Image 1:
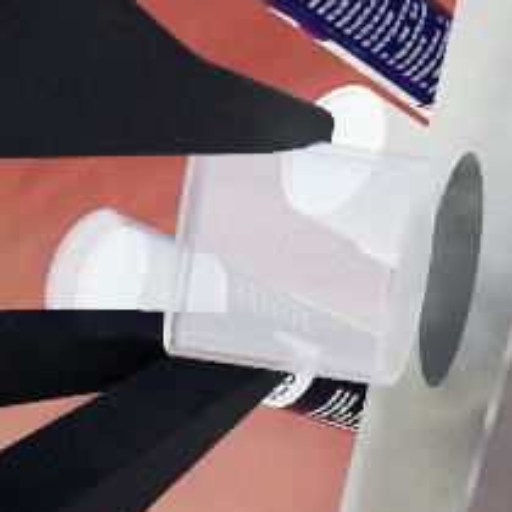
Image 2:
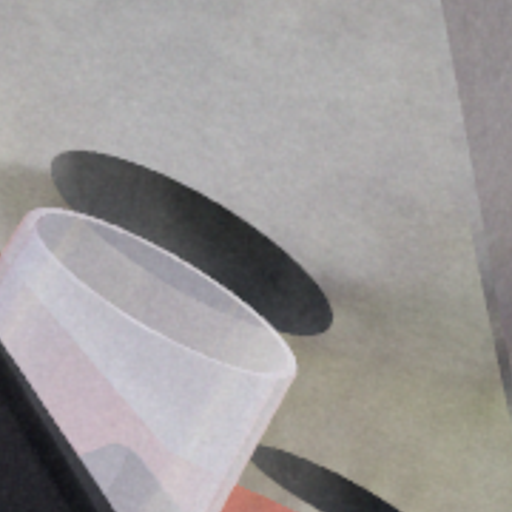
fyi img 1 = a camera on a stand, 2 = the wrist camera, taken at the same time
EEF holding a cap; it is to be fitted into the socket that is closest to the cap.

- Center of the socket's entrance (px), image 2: (190, 248)
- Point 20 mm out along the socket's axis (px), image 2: (63, 463)
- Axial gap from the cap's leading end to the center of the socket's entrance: 4.3 mm
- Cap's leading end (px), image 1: (406, 272)
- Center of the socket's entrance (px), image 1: (448, 269)
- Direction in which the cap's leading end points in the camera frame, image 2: [0.47, -0.85, 0.24]
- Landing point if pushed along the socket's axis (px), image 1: (444, 278)
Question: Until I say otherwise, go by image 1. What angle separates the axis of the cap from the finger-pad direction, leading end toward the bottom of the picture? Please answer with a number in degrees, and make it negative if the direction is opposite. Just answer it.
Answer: 0
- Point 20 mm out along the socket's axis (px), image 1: (266, 240)
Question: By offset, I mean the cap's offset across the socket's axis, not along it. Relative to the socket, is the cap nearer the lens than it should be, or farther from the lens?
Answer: Farther
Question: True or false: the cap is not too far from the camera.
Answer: False
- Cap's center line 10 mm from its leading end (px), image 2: (98, 402)
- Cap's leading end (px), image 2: (161, 296)
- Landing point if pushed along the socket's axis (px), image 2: (187, 253)
